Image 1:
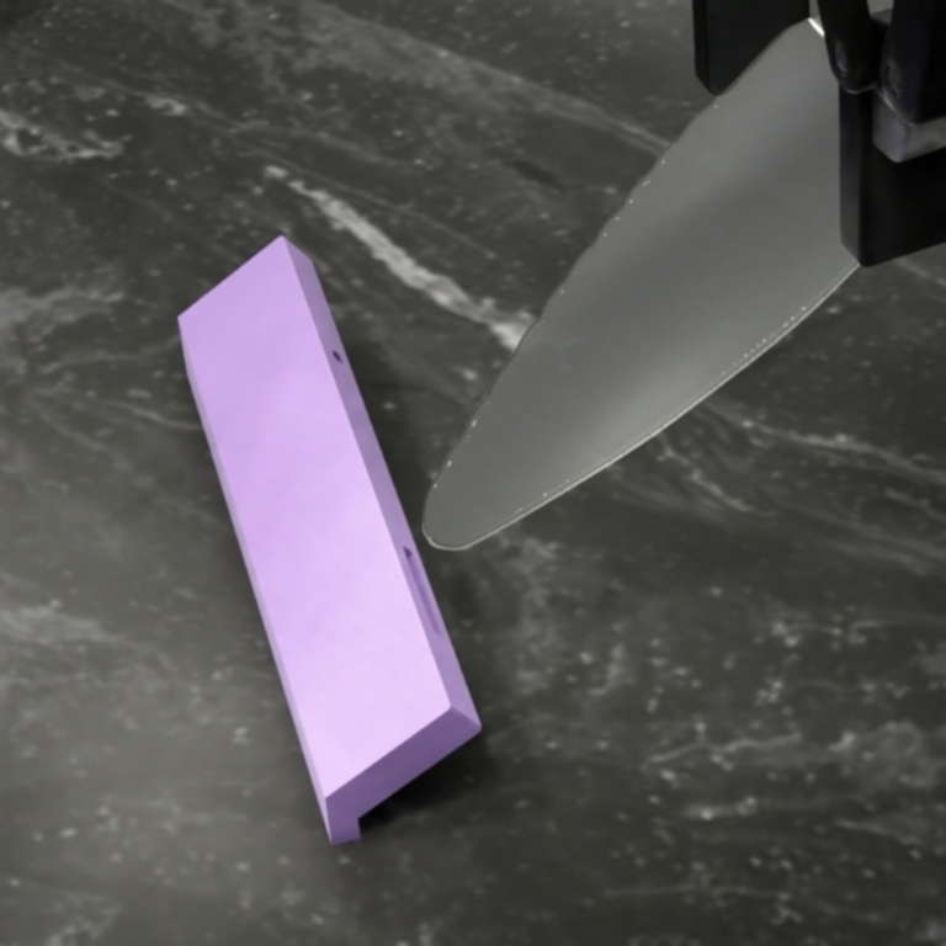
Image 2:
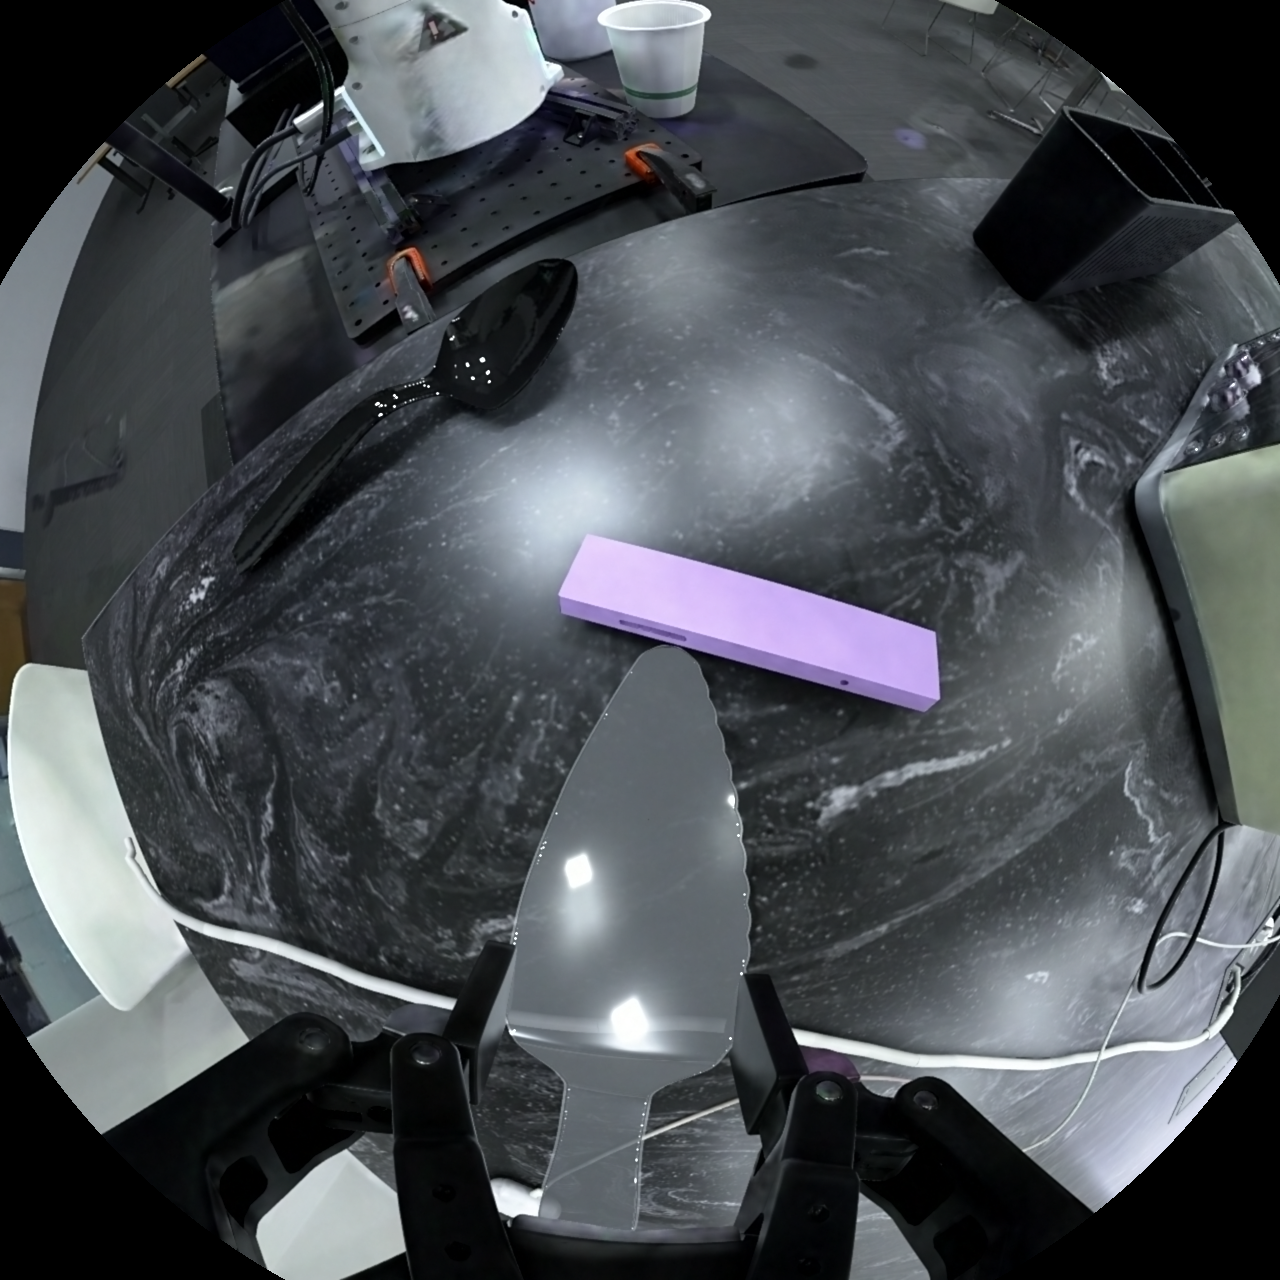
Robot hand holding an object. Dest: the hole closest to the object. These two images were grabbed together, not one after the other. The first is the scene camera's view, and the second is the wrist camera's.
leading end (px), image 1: (425, 537)
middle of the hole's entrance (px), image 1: (422, 591)
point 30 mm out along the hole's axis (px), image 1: (545, 500)
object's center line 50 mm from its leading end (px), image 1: (617, 361)
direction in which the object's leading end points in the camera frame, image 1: [-0.73, 0.66, 0.18]
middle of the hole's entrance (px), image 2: (652, 630)
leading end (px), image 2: (671, 645)
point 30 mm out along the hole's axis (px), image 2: (627, 708)
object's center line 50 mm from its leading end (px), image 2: (651, 796)
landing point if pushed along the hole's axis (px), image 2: (675, 630)
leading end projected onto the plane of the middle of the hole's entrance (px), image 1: (400, 554)

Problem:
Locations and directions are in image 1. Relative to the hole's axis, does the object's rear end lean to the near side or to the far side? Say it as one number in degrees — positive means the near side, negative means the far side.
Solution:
-5

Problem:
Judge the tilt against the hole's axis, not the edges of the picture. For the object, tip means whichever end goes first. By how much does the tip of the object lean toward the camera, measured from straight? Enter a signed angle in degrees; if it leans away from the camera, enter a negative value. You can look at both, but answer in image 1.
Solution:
5°

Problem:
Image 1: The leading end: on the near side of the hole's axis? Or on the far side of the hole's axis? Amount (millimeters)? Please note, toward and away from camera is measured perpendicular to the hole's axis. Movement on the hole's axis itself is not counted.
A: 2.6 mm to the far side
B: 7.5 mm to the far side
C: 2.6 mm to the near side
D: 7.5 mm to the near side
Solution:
A

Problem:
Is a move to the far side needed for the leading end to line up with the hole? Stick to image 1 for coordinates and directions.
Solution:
no

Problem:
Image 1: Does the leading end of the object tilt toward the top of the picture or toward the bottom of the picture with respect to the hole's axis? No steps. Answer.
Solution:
down
